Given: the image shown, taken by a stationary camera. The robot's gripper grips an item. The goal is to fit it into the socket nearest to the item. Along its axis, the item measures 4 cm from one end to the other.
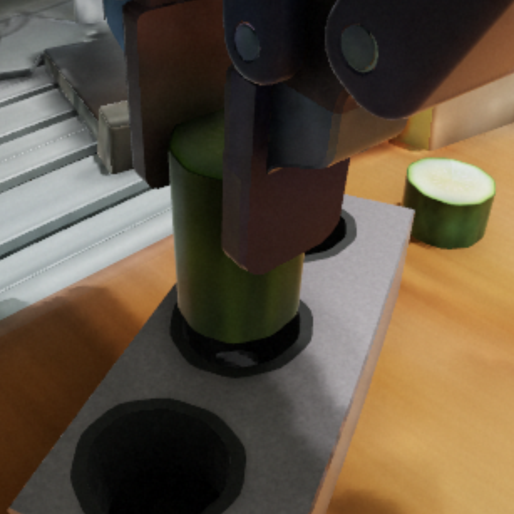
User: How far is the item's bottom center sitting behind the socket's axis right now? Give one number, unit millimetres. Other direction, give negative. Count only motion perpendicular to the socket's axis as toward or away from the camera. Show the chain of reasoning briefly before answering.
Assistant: Bottom at (238, 296), socket at (240, 322)
Gap along the axis ≈ 9.4 mm
Pushed straight in, it lands at (238, 327)
Its miss has a component of 4.4 px toward the viewer
Scale that way ≈ 2.98 px/mm
Offset = 4.4 / 2.98 = 1.5 mm
Answer: -1.5
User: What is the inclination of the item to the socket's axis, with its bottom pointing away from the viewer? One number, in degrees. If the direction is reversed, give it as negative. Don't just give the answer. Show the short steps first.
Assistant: Bottom at (238, 296)
10 mm back along its center line: (238, 262)
If it were straight, that would be at (238, 261)
The difference has a component of 1.7 px toward the viewer
At about 2.92 px/mm, that's 1.7 / 2.92 = 0.6 mm
Its upper end leans asin(0.6 / 10) = 3° that way, so its bottom points away from the viewer
Answer: 3
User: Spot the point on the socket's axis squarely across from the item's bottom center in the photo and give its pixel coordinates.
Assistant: (240, 292)
